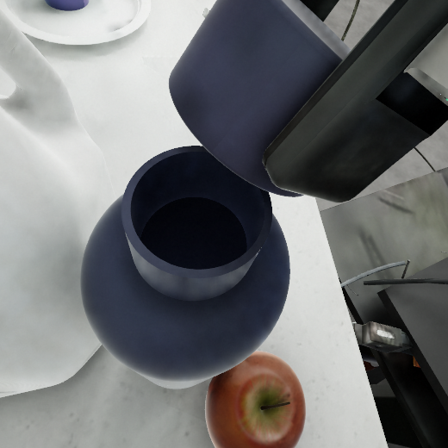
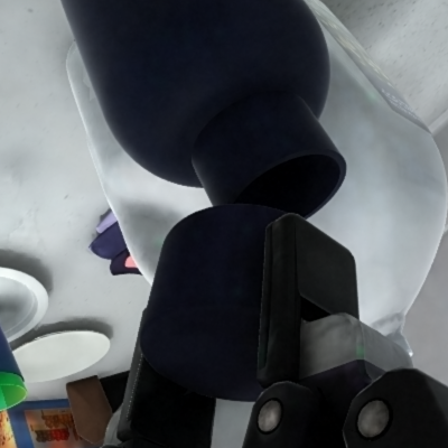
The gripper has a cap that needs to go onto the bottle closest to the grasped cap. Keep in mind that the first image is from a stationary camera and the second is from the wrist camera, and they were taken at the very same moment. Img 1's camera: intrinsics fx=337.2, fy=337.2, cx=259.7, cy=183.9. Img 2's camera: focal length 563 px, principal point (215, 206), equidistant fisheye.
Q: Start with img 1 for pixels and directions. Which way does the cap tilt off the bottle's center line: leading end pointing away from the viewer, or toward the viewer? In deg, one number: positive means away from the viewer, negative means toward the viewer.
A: -22
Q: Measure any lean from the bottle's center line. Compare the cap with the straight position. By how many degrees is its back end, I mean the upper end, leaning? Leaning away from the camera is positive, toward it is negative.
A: +22°
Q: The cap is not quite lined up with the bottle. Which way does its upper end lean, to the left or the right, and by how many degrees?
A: To the right, 24°
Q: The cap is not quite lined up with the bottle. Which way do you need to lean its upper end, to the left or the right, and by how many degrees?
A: To the left, 24°
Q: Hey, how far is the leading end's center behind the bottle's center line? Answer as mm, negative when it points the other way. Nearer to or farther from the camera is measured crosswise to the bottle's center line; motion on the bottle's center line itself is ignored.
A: 15
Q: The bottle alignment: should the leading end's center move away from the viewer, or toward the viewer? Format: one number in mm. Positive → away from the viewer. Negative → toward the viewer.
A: -15
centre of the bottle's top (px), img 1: (200, 204)
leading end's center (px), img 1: (246, 129)
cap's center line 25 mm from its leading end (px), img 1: (319, 44)
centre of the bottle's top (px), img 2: (286, 197)
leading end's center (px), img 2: (247, 263)
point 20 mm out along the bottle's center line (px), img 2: (321, 259)
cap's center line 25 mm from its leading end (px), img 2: (236, 351)
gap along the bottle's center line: 13 mm
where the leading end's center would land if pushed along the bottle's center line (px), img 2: (226, 221)
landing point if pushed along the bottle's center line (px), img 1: (237, 161)
